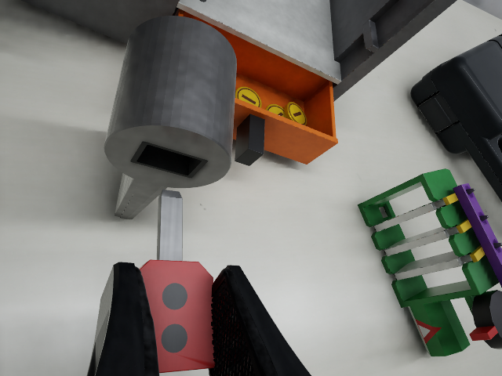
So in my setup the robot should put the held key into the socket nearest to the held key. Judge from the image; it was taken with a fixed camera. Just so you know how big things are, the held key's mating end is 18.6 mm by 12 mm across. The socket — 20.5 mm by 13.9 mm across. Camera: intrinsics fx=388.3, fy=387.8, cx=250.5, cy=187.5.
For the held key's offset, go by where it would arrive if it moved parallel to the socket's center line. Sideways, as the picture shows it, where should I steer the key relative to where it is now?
Further left
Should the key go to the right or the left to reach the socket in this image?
The left
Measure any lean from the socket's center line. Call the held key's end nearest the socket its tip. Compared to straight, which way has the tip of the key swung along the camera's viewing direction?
Toward the camera
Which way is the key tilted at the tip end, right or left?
Left
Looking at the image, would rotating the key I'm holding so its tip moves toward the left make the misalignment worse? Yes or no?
Yes
